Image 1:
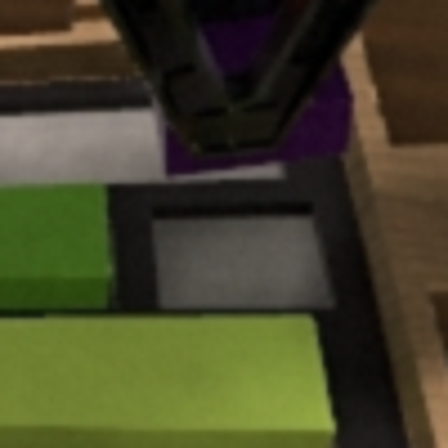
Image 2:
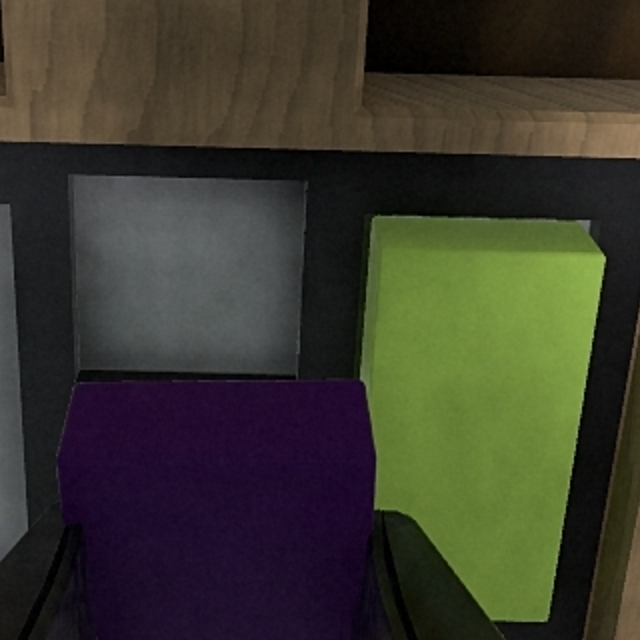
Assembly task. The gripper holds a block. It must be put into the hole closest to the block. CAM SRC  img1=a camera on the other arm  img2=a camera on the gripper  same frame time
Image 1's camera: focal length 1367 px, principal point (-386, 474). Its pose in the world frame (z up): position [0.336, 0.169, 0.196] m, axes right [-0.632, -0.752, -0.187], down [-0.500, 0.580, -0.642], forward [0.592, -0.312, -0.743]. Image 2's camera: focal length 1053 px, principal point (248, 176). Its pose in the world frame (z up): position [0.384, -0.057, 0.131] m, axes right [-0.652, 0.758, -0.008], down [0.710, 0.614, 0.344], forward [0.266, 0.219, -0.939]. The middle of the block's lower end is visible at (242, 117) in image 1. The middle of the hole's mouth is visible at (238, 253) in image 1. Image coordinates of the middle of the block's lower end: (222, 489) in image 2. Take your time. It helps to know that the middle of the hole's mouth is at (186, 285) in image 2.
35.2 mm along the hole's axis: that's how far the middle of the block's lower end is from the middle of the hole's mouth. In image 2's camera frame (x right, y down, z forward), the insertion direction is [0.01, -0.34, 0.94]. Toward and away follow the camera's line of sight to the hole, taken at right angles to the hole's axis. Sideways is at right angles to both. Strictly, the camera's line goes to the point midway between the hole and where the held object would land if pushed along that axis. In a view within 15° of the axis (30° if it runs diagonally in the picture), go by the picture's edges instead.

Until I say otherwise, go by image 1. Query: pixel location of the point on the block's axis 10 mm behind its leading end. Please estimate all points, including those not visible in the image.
(245, 67)
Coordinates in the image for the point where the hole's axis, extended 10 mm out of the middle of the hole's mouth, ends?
(247, 212)
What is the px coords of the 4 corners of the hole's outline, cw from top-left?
(150, 205), (315, 200), (337, 307), (159, 309)
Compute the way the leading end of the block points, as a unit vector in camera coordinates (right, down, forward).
[0.29, 0.64, 0.72]
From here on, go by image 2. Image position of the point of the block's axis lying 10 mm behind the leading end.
(220, 567)
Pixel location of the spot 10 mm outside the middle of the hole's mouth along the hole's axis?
(181, 322)
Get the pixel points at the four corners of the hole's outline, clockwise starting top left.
(66, 173), (308, 180), (298, 389), (74, 383)
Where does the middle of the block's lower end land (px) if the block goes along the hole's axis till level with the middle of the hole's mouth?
(230, 320)
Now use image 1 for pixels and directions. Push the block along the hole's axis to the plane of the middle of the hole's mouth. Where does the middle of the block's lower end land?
(213, 274)
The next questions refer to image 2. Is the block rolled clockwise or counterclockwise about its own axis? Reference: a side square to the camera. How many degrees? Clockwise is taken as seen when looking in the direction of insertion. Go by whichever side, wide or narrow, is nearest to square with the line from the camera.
Counterclockwise, 3°
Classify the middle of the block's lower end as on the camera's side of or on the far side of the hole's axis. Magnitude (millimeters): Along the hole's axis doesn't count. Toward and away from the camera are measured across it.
Far side, 4 mm
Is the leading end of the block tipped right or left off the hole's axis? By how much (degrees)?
Left, 1°
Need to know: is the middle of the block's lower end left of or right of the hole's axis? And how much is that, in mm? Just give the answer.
Right, 6 mm
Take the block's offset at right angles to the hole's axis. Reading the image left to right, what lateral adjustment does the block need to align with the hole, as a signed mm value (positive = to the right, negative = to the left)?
-6 mm
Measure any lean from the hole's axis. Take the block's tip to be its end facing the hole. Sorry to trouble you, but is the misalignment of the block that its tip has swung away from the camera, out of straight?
No
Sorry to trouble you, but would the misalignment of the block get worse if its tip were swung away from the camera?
No
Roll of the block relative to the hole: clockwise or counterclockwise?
Counterclockwise
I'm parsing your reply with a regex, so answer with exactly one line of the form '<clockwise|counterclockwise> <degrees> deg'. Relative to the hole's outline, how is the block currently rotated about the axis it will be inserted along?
counterclockwise 2 deg
